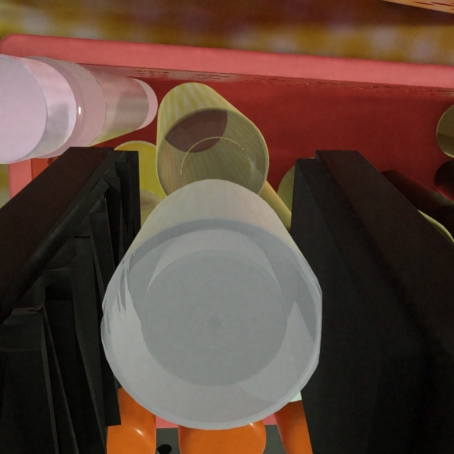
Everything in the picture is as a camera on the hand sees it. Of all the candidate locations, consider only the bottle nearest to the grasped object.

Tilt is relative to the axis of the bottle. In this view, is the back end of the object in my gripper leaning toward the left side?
Yes
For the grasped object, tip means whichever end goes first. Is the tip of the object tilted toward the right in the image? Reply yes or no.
yes
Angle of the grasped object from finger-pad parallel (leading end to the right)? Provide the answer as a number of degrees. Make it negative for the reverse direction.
-1
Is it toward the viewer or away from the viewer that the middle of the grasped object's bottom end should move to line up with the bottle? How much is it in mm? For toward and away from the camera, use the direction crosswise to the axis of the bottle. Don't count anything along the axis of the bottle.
toward, 2.4 mm
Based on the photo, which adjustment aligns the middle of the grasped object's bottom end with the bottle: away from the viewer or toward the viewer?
toward
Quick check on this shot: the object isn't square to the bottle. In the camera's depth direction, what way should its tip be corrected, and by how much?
Toward the camera, 10°
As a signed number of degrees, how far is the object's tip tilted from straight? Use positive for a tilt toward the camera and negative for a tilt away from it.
-10°
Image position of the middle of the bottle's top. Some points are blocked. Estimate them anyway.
x=216, y=173
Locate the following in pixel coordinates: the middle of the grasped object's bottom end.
x=213, y=239
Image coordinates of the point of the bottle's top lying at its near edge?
x=205, y=139
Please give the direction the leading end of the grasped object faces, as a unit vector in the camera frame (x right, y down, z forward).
[-0.03, -0.19, 0.98]
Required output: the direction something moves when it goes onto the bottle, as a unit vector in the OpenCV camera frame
[-0.13, -0.34, 0.93]
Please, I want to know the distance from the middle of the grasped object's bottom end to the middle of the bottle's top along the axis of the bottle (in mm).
35.3 mm
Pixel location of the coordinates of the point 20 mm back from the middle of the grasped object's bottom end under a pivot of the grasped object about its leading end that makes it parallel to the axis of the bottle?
x=226, y=286
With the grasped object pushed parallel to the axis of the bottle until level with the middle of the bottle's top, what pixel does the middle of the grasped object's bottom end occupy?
x=199, y=189
